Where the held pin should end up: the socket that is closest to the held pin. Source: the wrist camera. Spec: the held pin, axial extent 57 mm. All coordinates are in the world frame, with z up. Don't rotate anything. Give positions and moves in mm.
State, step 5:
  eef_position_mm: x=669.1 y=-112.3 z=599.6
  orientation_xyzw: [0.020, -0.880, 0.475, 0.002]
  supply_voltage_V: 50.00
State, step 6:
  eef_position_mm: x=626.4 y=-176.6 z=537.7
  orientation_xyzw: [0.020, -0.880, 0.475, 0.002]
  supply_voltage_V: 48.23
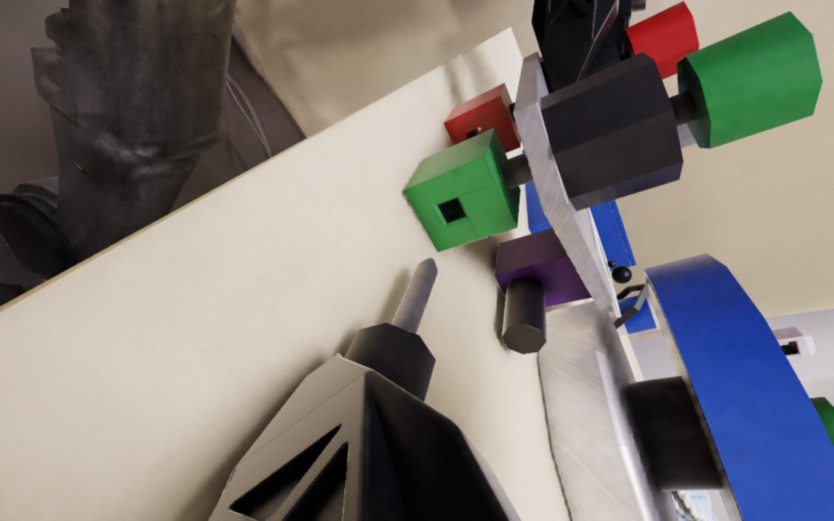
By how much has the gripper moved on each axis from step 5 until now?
x=-42.7 y=-64.3 z=-61.9
